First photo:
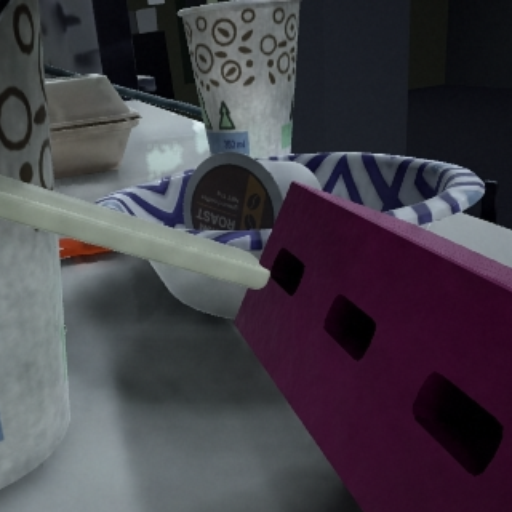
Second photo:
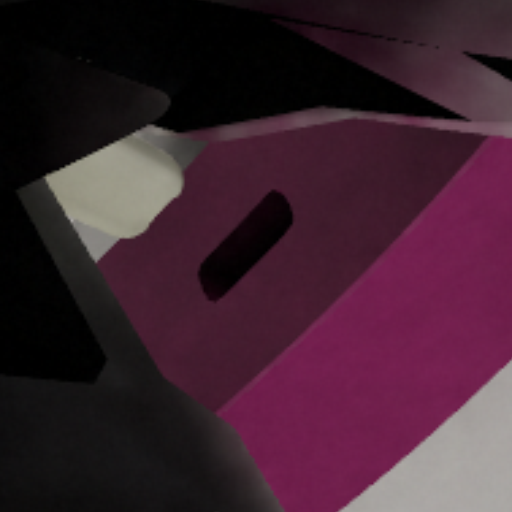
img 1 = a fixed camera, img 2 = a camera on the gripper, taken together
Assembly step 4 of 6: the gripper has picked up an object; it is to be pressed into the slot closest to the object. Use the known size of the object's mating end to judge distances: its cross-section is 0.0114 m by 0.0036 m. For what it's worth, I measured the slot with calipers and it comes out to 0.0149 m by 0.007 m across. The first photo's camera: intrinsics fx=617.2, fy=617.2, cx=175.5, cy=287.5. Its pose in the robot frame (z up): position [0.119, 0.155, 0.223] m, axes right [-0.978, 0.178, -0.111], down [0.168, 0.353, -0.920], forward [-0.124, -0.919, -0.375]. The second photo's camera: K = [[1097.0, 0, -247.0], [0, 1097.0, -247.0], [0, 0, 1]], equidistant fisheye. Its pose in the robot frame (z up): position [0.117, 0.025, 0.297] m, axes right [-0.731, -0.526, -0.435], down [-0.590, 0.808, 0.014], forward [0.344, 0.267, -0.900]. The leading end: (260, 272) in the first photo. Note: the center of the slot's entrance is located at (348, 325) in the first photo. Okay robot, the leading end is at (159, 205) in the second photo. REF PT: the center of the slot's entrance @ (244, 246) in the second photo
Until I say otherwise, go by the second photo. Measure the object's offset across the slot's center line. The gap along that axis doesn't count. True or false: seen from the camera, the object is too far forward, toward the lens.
True

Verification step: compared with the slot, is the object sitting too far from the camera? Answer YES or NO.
NO

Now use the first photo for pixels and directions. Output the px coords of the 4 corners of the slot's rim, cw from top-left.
(337, 290), (379, 324), (359, 365), (321, 326)

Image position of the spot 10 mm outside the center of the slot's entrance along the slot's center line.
(294, 310)

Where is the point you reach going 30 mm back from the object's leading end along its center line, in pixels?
(74, 217)

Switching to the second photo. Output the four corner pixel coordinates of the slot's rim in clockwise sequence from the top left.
(277, 182), (298, 219), (210, 308), (194, 270)

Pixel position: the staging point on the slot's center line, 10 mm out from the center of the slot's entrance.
(186, 217)

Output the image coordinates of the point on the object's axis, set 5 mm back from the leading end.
(125, 188)

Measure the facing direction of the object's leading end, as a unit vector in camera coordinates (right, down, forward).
[0.85, 0.52, 0.09]

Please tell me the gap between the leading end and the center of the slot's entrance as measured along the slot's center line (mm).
17 mm

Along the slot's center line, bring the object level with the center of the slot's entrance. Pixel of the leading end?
(264, 257)

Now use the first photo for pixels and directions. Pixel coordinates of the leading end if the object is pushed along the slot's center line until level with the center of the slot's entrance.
(353, 301)

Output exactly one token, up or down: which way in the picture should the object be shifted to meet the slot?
down
